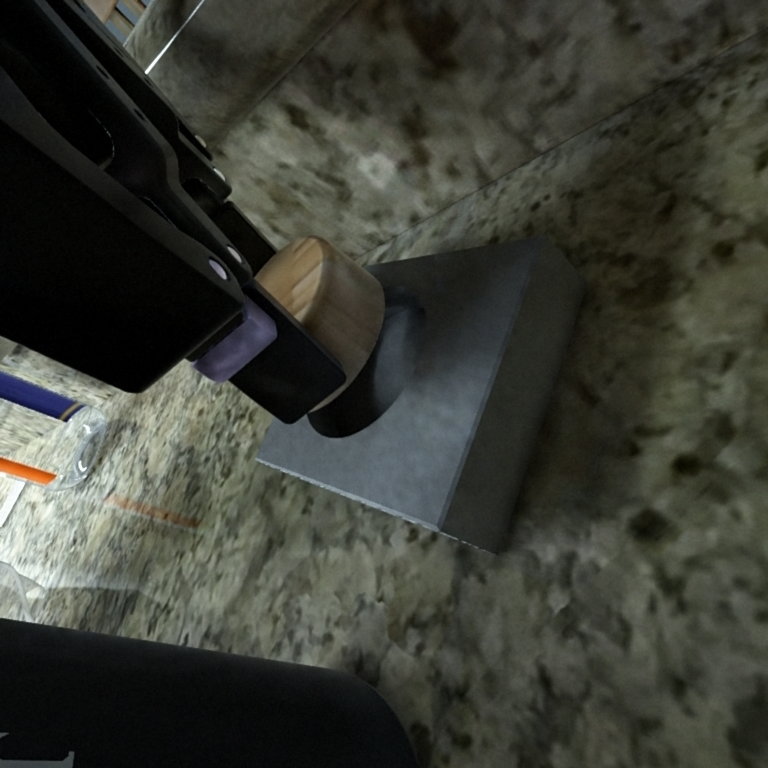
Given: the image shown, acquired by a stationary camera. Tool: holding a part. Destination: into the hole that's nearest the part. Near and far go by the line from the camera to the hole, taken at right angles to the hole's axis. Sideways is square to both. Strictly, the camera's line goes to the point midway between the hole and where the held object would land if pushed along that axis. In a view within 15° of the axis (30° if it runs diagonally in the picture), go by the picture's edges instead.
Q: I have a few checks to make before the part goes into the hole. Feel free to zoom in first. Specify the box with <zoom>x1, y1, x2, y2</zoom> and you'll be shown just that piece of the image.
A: <zoom>200, 230, 480, 510</zoom>
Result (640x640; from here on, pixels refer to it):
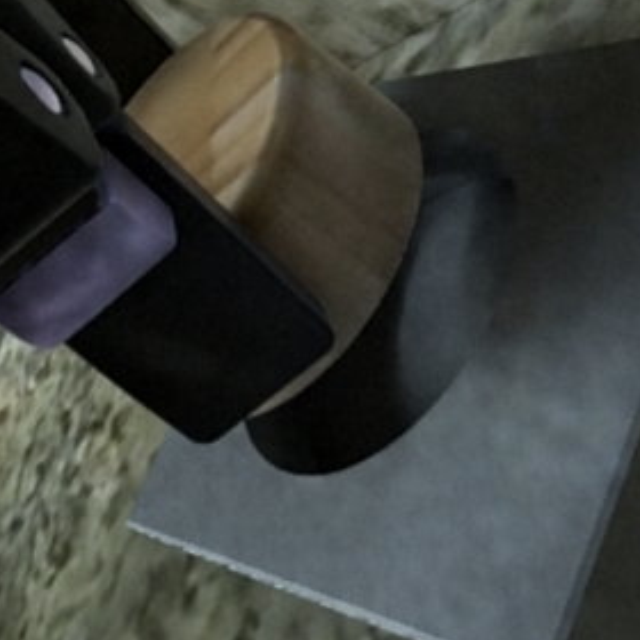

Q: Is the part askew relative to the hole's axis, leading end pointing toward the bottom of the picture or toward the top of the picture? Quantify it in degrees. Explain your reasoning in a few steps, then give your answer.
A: Leading end at (294, 257)
10 mm back along its center line: (238, 221)
If it were straight, that would be at (238, 221)
The difference has a component of 0.2 px toward the top of the picture
At about 7.54 px/mm, that's 0.2 / 7.54 = 0.0 mm
Its tail end leans asin(0.0 / 10) = 0° that way
Final answer: 0°

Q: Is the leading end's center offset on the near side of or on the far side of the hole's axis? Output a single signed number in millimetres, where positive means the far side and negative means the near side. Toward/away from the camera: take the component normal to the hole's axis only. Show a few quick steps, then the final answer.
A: Leading end at (294, 257), hole at (366, 295)
Gap along the axis ≈ 9.9 mm
Pushed straight in, it lands at (346, 289)
Its miss has a component of 20.3 px to the far side
Scale that way ≈ 3.83 px/mm
Offset = 20.3 / 3.83 = 5.3 mm
Final answer: 5.3

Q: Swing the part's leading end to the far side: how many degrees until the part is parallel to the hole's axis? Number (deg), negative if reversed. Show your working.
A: If it were straight, the part would be seen about 61° from end-on
It's seen about 61° from end-on
Its tail end leans 61 - 61 = 0°
Final answer: 0
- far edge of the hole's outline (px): (287, 245)
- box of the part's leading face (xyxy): [180, 102, 425, 421]
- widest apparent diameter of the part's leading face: 360 px
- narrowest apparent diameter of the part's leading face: 177 px
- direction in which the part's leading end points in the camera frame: [0.69, 0.43, 0.59]
